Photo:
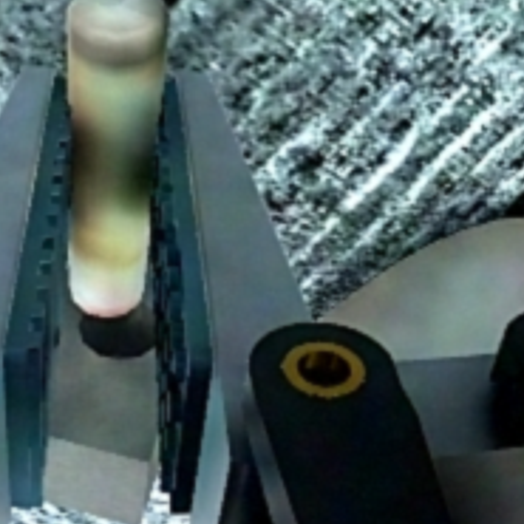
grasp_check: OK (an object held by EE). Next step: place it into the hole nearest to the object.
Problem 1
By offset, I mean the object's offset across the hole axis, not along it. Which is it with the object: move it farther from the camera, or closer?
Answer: Move it closer to the camera, 6.7 mm.

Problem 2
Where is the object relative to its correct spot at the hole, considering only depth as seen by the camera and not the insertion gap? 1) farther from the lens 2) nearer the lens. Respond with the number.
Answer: 1

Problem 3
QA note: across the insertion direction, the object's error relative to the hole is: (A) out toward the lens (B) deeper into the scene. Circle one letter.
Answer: B

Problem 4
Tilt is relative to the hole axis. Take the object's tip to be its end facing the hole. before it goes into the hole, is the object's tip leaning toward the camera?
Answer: no

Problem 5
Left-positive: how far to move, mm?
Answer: -2.7 mm

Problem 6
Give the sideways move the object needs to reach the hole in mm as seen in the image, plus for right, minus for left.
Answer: +2.7 mm
